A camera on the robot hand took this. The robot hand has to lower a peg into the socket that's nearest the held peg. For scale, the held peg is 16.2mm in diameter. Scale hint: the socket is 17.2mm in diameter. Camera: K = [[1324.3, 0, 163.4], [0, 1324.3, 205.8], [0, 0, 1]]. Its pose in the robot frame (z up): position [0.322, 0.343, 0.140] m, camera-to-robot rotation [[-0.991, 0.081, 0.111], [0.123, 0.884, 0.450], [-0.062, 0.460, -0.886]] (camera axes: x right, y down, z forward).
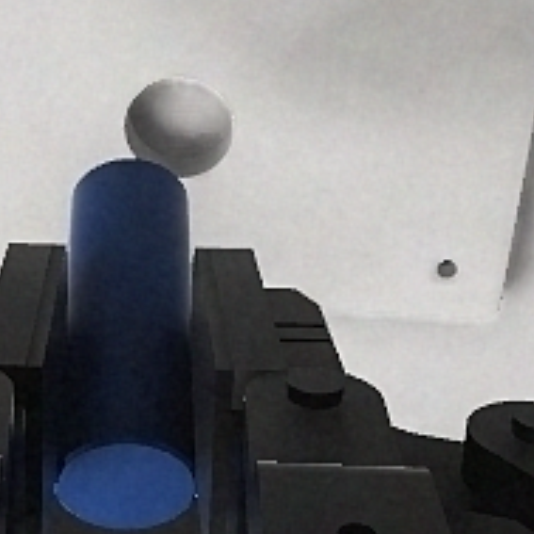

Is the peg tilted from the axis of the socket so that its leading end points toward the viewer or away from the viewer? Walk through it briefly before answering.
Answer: Leading end at (130, 202)
30 mm back along its center line: (127, 361)
If it were straight, that would be at (108, 317)
The difference has a component of 44.7 px away from the viewer
At about 6.96 px/mm, that's 44.7 / 6.96 = 6.4 mm
Its back end leans asin(6.4 / 30) = 12° that way, so its leading end points toward the viewer
Answer: Toward
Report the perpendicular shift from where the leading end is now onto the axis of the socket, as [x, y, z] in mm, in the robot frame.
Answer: [-5.0, 2.5, 0.0]
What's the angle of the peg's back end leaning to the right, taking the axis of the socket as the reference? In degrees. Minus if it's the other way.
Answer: 6
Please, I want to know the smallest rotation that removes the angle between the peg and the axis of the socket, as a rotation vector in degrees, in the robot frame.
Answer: [13, 2, 0]
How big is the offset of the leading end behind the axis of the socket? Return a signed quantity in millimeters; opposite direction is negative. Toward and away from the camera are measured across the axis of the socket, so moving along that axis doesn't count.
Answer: -1.1
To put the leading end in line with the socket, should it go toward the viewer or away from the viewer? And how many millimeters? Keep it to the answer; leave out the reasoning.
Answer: Away, 1.1 mm
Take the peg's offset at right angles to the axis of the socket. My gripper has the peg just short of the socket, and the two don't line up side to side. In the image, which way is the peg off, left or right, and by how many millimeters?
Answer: Left, 5.5 mm
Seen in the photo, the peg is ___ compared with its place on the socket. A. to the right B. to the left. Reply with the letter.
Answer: B
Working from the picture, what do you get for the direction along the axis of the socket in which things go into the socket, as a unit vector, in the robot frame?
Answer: [0.00, 0.00, -1.00]
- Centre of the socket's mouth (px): (179, 128)
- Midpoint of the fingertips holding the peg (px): (128, 346)
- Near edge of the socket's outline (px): (187, 78)
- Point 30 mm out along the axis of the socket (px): (168, 216)
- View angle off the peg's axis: 40 deg
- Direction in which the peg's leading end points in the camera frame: [-0.01, -0.65, 0.76]
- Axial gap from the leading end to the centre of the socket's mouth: 29.5 mm
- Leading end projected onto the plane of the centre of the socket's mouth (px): (145, 117)
